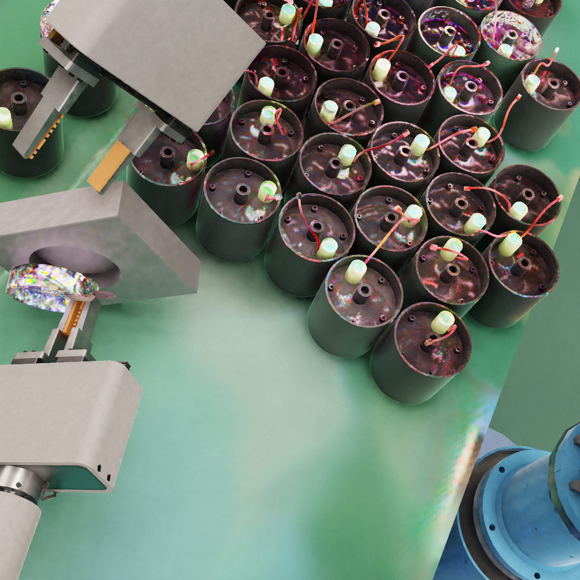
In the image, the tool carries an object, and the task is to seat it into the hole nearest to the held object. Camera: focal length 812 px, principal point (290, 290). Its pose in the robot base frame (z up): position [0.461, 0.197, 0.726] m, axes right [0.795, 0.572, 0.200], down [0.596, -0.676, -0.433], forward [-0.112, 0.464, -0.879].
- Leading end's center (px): (55, 278)
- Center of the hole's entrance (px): (75, 268)
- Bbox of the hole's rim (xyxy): [28, 246, 120, 289]
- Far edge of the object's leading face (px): (53, 289)
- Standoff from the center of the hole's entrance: 6.4 mm
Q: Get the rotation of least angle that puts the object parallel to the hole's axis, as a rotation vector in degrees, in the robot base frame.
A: [-7, -5, 2]
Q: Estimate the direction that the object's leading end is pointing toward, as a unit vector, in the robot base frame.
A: [-0.50, 0.85, 0.15]
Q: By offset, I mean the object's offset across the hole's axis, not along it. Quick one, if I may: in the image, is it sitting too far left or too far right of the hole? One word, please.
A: left
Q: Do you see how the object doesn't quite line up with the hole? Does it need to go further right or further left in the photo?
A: It needs to go further right.
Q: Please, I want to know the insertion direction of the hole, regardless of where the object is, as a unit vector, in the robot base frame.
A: [-0.54, 0.84, 0.00]
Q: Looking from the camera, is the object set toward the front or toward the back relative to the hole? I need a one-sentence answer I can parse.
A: It is set toward the back.
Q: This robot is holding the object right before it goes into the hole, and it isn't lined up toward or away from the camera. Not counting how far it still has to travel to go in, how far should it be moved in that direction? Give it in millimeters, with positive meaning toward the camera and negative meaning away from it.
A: +12.0 mm
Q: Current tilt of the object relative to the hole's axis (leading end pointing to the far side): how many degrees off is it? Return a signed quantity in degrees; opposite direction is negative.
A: -9
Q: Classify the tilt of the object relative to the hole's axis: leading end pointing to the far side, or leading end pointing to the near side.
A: Near side
